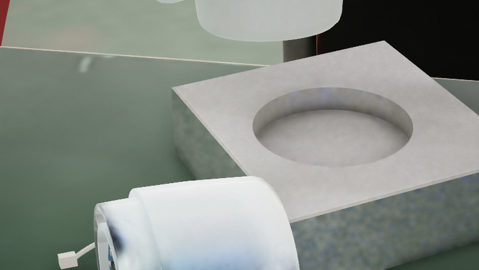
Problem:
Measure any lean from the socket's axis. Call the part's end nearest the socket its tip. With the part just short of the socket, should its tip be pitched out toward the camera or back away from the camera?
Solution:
Back away from the camera

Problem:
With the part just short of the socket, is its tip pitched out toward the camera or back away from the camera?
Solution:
Out toward the camera

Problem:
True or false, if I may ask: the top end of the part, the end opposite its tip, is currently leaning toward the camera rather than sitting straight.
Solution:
False

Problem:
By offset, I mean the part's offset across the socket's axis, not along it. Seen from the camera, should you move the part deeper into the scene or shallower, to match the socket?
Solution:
Shallower

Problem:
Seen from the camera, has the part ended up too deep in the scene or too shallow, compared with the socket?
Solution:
Too deep

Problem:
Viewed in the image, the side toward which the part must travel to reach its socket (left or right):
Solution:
Right

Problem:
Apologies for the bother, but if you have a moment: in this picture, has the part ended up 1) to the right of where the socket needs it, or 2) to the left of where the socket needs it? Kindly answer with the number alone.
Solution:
2

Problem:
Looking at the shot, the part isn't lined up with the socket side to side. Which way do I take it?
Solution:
Right

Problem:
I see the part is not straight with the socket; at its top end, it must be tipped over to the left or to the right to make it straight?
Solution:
It must be tipped to the right.

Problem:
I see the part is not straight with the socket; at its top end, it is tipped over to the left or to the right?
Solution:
It is tipped to the left.
